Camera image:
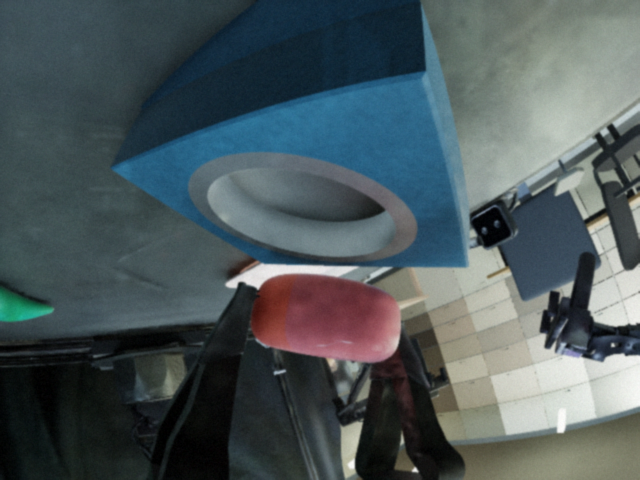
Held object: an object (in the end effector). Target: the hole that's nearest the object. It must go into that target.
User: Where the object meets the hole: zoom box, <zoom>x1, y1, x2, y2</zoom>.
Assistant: <zoom>180, 80, 510, 410</zoom>
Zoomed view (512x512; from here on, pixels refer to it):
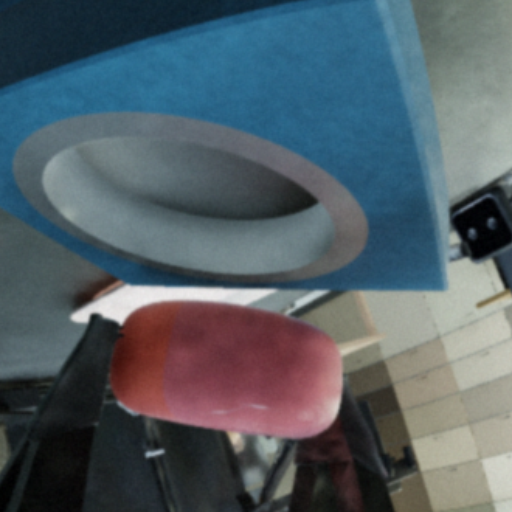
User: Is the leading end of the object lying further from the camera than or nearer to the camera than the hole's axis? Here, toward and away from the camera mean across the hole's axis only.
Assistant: Further
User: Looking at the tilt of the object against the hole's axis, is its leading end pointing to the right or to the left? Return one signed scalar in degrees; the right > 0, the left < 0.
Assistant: -1
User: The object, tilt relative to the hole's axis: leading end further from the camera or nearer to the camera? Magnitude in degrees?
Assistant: Further, 1°
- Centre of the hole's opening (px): (185, 221)
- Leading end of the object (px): (234, 326)
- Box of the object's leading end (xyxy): [137, 295, 332, 349]
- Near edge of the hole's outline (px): (187, 141)
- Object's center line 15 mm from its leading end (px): (225, 383)
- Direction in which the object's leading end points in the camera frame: [0.16, -0.92, 0.37]
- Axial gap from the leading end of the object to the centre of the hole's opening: 14.2 mm
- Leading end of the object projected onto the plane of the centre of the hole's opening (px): (243, 275)
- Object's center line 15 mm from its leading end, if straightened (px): (224, 382)
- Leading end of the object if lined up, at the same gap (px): (171, 283)
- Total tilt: 1°
